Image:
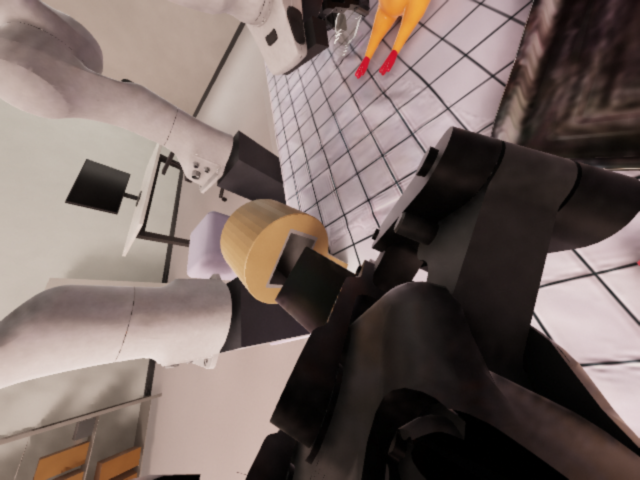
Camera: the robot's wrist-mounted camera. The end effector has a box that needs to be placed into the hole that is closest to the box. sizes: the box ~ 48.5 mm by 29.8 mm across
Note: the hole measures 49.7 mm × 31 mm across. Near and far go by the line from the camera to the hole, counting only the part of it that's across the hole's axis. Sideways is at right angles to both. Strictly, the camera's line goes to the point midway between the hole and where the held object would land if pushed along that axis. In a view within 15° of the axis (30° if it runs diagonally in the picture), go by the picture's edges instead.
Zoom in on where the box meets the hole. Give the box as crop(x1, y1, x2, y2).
crop(240, 190, 380, 330)
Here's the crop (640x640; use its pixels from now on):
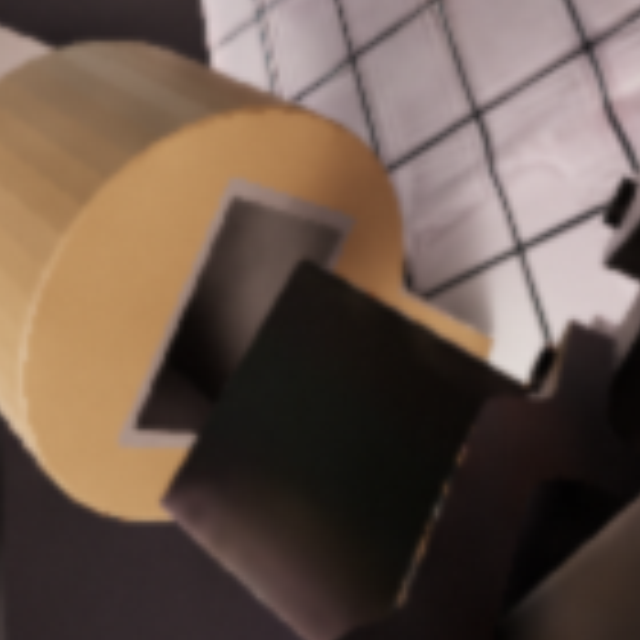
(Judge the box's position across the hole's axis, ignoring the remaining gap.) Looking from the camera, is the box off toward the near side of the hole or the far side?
Near side
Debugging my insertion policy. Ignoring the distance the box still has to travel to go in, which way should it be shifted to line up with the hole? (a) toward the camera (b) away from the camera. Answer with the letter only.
b
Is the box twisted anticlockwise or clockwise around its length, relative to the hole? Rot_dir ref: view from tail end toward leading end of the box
clockwise
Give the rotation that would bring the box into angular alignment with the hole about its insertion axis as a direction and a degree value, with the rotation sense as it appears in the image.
anticlockwise 10 deg
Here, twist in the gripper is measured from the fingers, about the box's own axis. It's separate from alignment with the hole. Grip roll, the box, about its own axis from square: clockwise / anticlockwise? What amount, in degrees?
10 degrees clockwise
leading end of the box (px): (277, 392)
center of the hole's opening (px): (243, 324)
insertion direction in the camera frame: [-0.65, -0.35, 0.67]
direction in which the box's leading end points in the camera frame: [-0.72, -0.36, 0.59]
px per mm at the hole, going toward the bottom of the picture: 5.0
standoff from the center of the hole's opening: 21.2 mm
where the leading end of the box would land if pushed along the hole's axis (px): (215, 342)
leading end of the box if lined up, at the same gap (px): (306, 372)
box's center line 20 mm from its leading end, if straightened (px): (347, 449)
